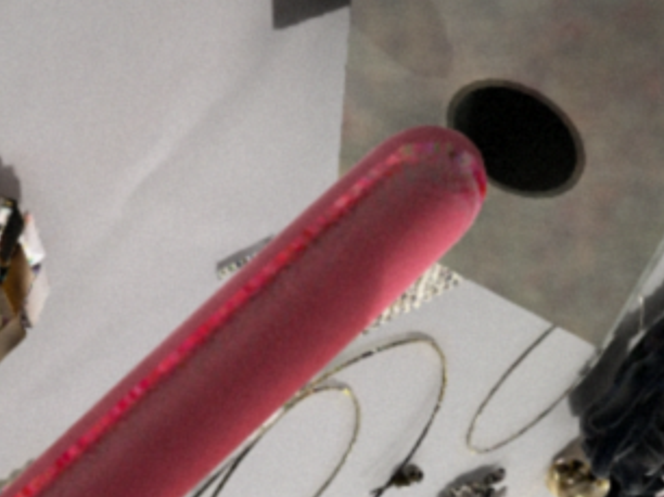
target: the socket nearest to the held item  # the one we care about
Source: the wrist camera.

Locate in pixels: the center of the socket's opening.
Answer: (512, 141)
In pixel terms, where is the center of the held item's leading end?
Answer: (468, 145)
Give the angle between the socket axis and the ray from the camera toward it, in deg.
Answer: 52
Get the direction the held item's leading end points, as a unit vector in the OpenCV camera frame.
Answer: [0.74, -0.67, 0.02]
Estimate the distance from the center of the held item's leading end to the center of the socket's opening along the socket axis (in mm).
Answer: 3.8
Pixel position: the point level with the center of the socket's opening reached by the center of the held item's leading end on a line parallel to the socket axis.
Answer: (488, 118)
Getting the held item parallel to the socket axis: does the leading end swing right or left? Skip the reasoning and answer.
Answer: left
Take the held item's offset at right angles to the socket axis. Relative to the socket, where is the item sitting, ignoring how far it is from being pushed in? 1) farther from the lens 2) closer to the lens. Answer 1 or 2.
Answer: 2
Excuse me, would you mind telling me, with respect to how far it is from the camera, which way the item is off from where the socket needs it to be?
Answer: Too near the camera
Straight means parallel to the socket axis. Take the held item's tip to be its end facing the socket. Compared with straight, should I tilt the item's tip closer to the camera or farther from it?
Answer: Farther from the camera.
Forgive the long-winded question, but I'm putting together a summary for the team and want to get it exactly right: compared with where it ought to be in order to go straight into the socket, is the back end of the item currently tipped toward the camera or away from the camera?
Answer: Away
